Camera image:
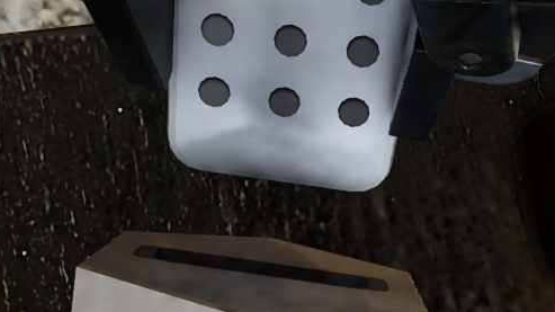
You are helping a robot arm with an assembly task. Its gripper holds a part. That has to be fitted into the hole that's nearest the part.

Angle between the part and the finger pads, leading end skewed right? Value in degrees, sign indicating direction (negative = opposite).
2
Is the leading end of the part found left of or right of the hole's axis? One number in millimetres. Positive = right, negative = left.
0
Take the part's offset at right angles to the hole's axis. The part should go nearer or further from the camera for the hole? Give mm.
Further, 2 mm.
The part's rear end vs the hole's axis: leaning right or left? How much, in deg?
2° left
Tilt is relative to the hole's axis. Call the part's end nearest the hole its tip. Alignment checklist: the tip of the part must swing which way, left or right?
left
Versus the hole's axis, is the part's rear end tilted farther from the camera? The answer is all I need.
No
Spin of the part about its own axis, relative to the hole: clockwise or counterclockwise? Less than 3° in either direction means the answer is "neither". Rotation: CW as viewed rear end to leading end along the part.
neither
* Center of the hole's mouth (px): [263, 268]
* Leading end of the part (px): [278, 172]
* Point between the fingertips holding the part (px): [290, 66]
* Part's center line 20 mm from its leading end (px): [288, 81]
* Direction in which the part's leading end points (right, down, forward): [-0.14, 0.82, 0.56]
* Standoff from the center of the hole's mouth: 20 mm
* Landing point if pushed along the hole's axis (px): [264, 270]
